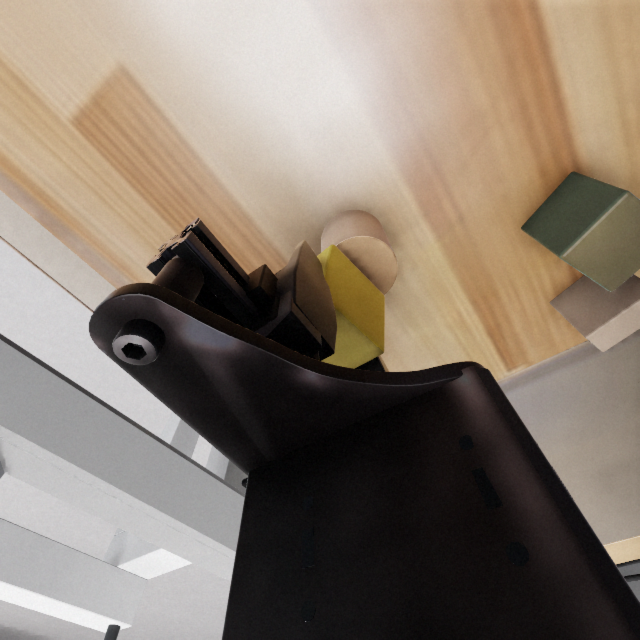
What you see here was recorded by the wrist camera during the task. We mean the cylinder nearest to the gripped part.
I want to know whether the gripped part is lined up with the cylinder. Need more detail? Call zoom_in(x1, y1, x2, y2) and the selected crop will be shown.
zoom_in(230, 140, 480, 390)
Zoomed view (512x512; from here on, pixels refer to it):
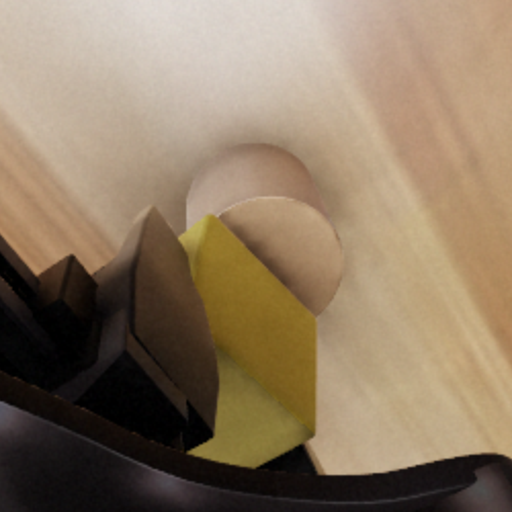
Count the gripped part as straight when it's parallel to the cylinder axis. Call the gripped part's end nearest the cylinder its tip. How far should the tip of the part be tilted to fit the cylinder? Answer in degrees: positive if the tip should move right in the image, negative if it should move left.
-10°
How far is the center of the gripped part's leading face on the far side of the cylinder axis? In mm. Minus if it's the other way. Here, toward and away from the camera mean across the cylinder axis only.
3
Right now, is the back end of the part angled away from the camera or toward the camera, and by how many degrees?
Away from the camera, 4 degrees
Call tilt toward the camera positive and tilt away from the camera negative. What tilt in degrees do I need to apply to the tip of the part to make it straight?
-4°
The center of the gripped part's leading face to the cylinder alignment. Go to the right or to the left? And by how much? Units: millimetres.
12 mm right
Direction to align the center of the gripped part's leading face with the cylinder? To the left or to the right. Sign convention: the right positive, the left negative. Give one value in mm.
12
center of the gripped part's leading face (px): (204, 311)
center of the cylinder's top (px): (266, 272)
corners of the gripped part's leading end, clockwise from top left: (92, 304), (211, 208), (319, 319), (198, 395)
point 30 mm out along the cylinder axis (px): (287, 366)
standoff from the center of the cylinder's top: 6 mm
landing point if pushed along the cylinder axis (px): (203, 295)
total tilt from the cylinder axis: 10°
